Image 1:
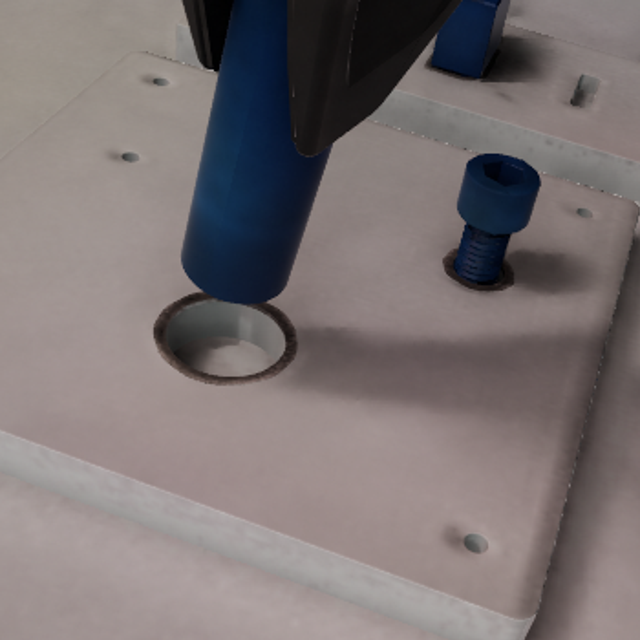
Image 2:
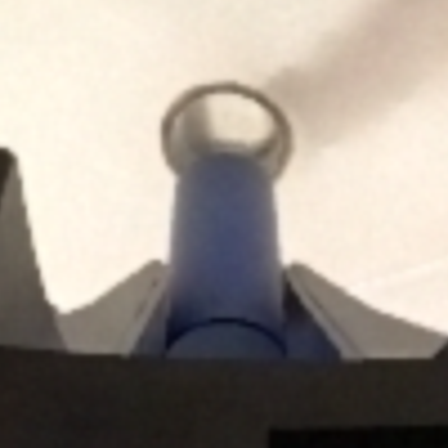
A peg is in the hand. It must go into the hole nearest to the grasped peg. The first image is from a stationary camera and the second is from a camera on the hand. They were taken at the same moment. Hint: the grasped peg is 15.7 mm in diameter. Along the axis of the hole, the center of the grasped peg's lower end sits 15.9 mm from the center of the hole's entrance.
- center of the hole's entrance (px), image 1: [226, 336]
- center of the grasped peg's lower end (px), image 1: [235, 266]
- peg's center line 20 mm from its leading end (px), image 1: [264, 155]
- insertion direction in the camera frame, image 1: [-0.15, 0.69, 0.71]
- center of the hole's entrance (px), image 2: [226, 143]
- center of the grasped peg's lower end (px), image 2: [224, 196]
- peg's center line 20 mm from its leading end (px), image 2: [224, 257]
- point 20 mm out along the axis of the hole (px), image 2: [204, 194]
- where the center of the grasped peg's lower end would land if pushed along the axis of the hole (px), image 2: [240, 155]
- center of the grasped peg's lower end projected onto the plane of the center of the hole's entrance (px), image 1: [227, 349]

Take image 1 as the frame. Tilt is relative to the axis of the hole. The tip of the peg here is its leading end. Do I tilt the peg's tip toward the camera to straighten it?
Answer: Yes.

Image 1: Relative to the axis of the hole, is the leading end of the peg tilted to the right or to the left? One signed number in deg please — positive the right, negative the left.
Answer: -7

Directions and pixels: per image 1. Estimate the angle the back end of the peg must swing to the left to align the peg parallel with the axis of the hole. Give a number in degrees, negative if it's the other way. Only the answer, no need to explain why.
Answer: 7

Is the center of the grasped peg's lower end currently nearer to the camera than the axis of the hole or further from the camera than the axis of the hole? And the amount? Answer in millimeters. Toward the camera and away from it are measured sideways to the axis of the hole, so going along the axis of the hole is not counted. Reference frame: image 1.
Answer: 3.1 mm nearer

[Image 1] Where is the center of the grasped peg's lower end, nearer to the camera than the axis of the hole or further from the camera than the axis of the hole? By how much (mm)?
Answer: 3.1 mm nearer
